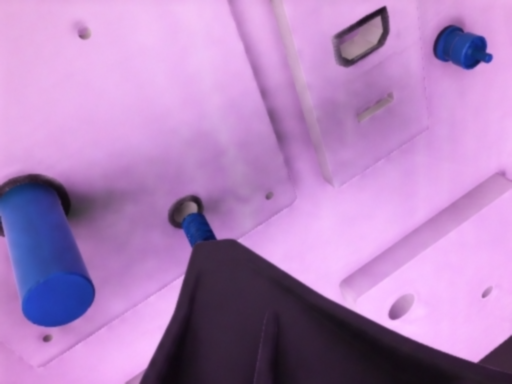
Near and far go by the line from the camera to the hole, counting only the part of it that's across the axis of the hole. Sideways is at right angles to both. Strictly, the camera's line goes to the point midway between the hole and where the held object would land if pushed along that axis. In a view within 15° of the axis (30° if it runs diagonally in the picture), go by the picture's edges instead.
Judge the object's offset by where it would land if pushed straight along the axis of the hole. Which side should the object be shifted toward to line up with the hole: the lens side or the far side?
the far side
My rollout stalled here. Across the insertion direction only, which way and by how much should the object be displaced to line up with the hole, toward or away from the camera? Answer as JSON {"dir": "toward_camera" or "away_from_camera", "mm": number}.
{"dir": "away_from_camera", "mm": 2}
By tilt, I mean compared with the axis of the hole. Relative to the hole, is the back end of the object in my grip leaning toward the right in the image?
No
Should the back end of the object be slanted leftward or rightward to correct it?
It should be slanted rightward.
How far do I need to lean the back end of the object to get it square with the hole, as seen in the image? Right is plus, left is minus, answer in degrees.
6°
